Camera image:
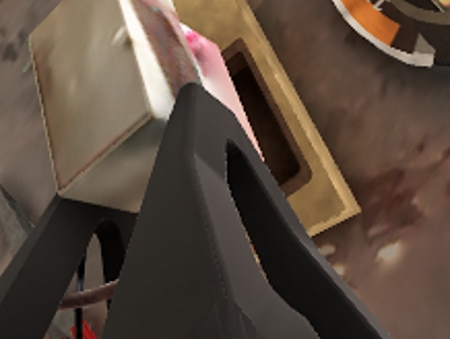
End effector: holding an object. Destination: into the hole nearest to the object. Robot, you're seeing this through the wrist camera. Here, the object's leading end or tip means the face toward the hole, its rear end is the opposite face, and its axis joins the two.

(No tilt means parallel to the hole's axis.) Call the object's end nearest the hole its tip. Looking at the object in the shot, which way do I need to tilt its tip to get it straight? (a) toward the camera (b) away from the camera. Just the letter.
b
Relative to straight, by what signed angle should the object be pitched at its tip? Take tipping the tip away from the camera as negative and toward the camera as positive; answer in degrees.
-13°
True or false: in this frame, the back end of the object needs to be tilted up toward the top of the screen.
False
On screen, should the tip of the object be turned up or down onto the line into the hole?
up
